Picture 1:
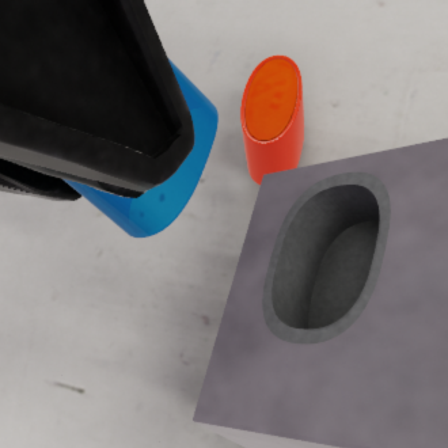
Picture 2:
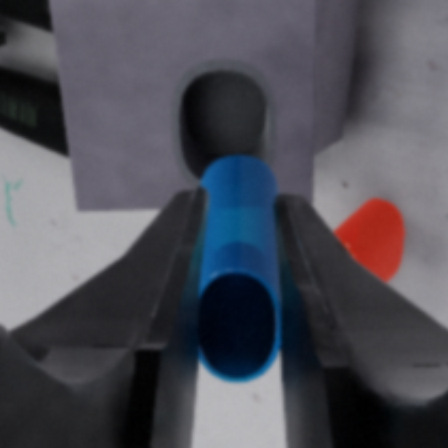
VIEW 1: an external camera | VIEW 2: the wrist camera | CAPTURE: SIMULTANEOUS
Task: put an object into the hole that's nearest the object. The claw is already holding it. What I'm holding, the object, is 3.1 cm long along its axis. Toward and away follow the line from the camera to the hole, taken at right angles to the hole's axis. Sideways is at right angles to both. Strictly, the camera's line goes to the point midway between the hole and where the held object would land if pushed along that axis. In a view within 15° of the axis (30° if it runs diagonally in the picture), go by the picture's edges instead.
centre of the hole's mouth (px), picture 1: (323, 254)
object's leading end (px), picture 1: (171, 168)
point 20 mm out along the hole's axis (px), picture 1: (268, 202)
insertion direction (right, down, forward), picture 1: [0.67, 0.45, 0.59]
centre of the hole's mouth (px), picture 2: (224, 130)
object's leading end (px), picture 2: (239, 210)
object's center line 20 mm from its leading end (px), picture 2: (237, 282)
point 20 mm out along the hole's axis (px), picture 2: (222, 175)
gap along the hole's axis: 40.8 mm
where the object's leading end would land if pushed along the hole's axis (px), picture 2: (239, 110)
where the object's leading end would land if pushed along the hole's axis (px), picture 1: (301, 279)
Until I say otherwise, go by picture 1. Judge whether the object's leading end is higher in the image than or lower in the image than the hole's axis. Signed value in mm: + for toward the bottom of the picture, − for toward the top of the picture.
6.7
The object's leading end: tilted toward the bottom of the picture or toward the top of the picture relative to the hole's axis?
down
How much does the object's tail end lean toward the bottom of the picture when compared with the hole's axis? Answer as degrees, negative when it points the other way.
-2.4
